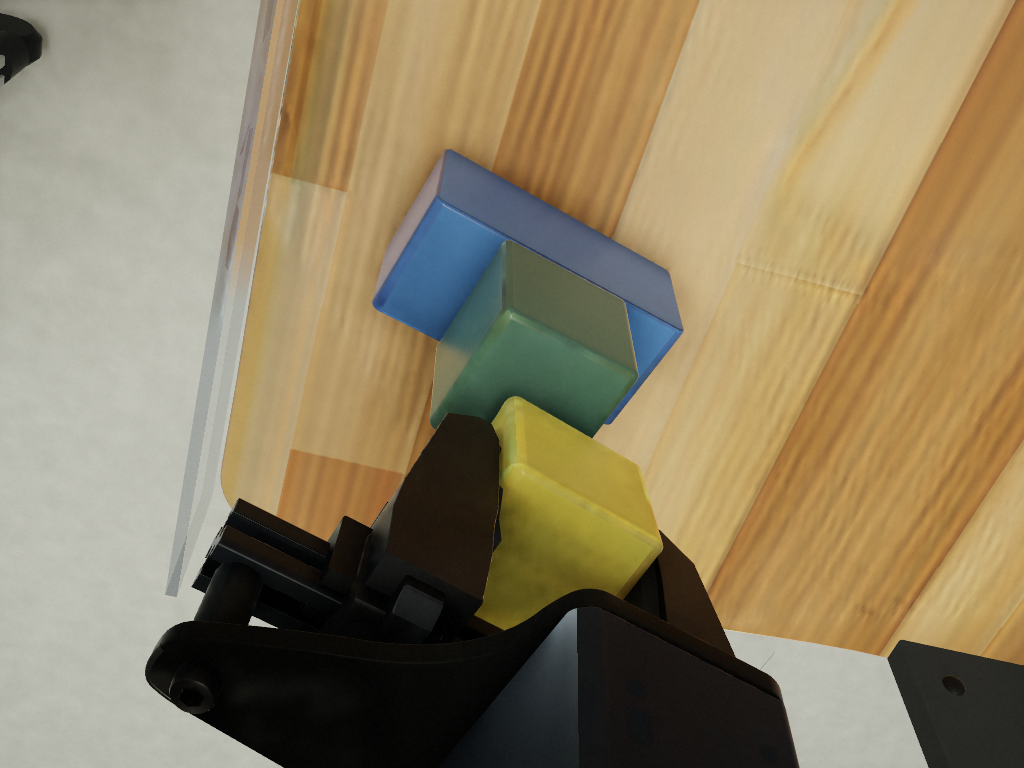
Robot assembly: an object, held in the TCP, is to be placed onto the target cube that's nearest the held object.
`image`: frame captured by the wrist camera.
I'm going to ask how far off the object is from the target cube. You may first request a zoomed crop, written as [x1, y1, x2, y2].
[320, 160, 780, 620]
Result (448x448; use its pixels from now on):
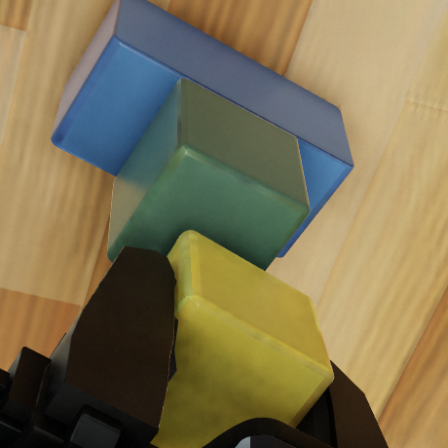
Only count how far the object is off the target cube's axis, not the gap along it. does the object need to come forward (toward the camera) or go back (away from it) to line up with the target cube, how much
forward, 14 mm
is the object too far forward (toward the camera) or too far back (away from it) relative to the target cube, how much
too far back, 14 mm
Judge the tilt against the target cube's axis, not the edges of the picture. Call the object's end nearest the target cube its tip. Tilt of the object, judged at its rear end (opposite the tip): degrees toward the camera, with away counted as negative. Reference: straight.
10.7°
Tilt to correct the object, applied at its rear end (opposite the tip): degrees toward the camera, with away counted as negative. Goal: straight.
-10.7°
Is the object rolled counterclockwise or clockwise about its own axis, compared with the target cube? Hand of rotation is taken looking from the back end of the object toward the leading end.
clockwise
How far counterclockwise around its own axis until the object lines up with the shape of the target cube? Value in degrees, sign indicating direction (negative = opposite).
2.3
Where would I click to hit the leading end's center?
[209, 322]
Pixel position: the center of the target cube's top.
[207, 237]
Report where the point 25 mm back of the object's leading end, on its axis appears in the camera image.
[215, 391]
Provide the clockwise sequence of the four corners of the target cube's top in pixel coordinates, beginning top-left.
[181, 144], [314, 212], [230, 320], [103, 262]
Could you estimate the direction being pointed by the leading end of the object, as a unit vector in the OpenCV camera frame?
[-0.02, -0.38, 0.92]
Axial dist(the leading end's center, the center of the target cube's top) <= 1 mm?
no
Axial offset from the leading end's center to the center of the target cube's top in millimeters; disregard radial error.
9 mm
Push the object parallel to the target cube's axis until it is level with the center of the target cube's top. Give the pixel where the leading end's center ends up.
[208, 294]
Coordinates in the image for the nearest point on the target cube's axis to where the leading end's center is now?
[208, 264]
